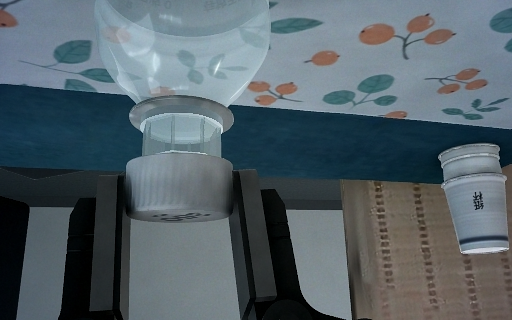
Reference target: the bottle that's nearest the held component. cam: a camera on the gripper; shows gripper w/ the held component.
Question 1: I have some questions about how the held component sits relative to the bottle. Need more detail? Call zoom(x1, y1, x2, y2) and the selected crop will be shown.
zoom(90, 70, 270, 250)
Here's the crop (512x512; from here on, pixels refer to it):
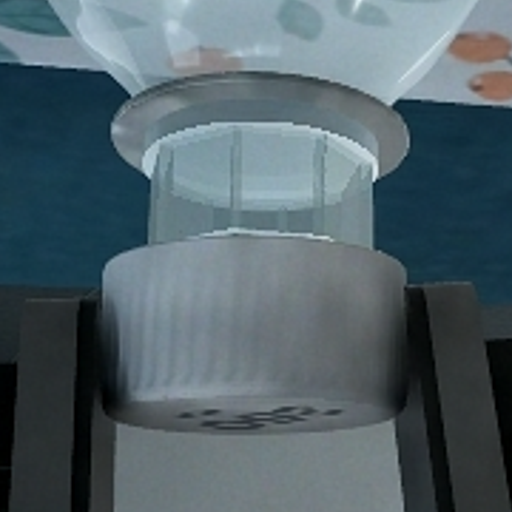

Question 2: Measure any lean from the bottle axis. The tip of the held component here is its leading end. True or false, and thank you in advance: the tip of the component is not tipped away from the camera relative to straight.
True

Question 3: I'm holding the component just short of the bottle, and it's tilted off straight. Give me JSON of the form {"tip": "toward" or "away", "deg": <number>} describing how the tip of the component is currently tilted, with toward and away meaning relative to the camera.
{"tip": "toward", "deg": 5}

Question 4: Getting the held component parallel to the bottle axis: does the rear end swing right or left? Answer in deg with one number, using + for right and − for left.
-1

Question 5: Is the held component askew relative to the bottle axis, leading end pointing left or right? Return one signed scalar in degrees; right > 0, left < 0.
-1

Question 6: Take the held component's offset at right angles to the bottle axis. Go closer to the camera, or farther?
Farther.

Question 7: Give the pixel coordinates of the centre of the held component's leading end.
(257, 272)

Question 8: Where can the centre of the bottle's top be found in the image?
(259, 267)

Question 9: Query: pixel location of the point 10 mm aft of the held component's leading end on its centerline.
(256, 371)

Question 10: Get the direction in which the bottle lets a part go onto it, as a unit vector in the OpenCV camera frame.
[-0.03, -0.94, 0.33]

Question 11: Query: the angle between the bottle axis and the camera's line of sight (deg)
71

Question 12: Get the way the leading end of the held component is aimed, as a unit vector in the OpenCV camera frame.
[-0.03, -0.97, 0.24]

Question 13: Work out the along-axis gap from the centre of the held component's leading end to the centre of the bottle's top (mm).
4.0

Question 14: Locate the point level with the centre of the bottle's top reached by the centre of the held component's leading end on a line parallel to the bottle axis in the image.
(258, 235)

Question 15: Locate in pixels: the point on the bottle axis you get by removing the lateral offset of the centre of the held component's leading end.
(258, 302)
